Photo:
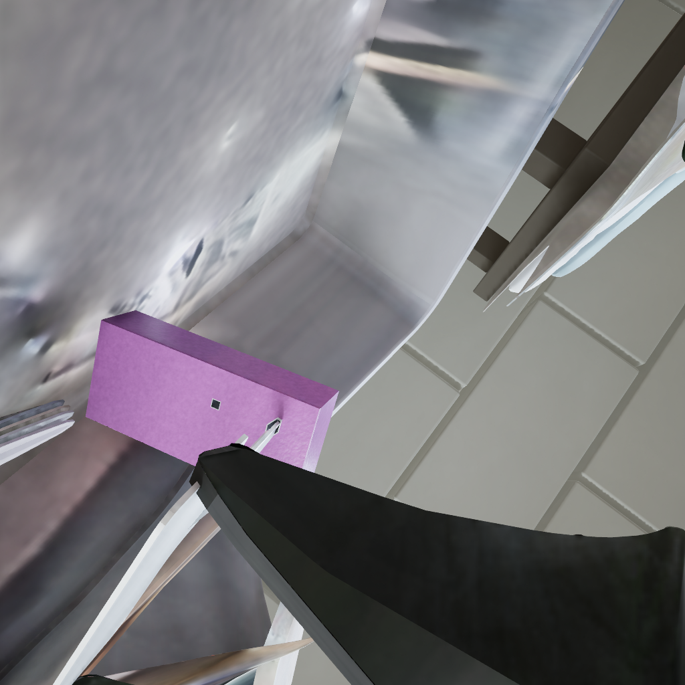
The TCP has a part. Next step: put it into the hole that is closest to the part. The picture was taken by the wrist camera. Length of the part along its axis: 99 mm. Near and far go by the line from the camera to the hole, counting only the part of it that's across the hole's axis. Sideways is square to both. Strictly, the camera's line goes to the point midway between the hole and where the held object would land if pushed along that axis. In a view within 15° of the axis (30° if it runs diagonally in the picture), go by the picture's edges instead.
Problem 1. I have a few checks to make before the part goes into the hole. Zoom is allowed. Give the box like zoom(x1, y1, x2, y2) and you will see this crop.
zoom(230, 370, 330, 470)
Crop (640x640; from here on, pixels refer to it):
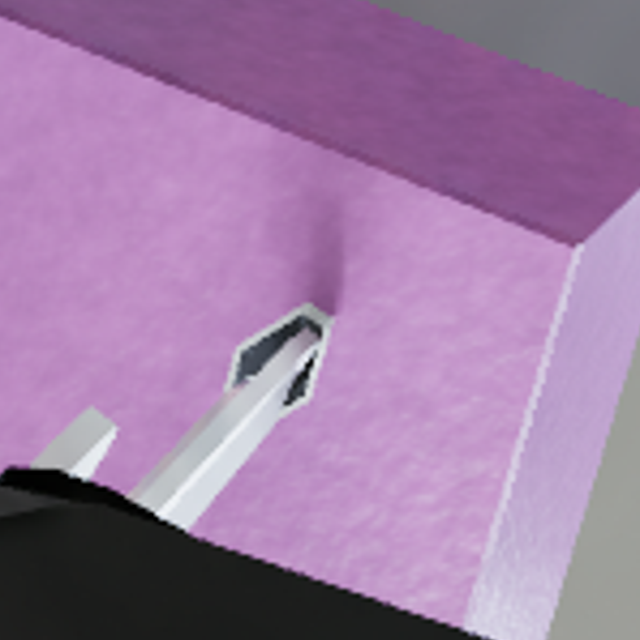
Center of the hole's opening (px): (273, 373)
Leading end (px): (303, 348)
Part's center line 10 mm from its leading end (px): (234, 426)
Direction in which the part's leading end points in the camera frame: [0.23, -0.24, 0.94]

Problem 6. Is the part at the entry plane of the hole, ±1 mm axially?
Yes
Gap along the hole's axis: 0.4 mm
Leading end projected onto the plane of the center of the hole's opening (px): (307, 345)
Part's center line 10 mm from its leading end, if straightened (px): (218, 421)

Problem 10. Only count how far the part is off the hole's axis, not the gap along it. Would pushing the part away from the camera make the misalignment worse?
No

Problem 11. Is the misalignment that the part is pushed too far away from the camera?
No

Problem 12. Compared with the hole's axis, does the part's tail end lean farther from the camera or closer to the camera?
Closer

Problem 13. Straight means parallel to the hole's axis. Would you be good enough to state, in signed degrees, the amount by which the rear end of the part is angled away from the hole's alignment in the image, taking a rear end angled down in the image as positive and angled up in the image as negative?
+4°
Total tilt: 5°
